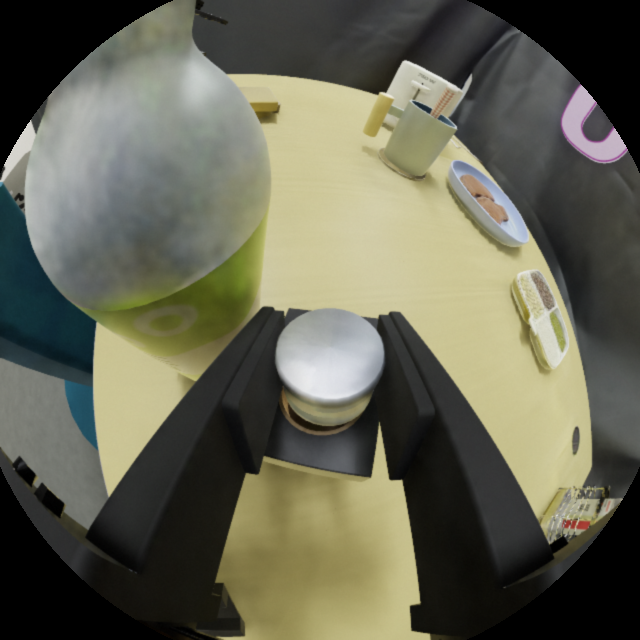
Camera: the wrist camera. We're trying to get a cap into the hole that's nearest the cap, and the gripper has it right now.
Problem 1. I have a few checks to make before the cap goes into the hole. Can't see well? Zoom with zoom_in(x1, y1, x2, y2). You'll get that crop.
zoom_in(200, 290, 410, 500)
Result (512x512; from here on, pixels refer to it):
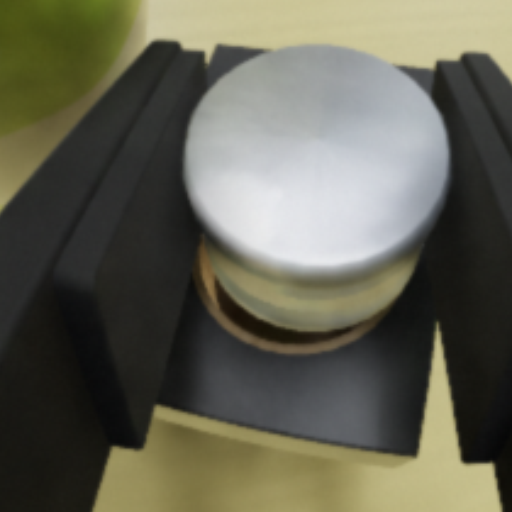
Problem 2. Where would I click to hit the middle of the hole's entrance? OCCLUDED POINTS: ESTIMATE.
(299, 248)
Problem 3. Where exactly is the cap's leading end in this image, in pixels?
(313, 230)
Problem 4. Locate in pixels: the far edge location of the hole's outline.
(290, 163)
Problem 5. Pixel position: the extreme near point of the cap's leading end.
(326, 333)
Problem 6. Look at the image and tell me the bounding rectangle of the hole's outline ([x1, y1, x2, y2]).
[201, 163, 400, 344]
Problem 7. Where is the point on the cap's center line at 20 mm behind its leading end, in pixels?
(317, 152)
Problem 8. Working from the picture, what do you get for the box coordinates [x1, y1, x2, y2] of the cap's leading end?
[206, 142, 418, 333]
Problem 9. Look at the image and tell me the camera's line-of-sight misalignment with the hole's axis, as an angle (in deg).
24°
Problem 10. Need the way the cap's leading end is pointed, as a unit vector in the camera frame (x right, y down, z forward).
[0.01, 0.64, 0.77]
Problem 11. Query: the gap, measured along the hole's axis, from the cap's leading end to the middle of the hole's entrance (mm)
16 mm
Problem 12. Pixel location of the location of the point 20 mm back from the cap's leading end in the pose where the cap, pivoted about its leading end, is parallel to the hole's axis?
(306, 150)
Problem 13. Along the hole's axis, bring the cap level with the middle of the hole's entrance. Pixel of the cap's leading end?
(317, 272)
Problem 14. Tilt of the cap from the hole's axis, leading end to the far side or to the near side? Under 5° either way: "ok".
ok
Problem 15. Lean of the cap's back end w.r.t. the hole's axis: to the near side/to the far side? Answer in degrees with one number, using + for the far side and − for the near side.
-1
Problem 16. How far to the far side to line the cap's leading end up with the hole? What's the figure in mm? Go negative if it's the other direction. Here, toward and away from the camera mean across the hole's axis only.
+5
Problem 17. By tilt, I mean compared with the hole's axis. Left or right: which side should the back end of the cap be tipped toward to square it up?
Left
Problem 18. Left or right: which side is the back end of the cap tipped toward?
Right
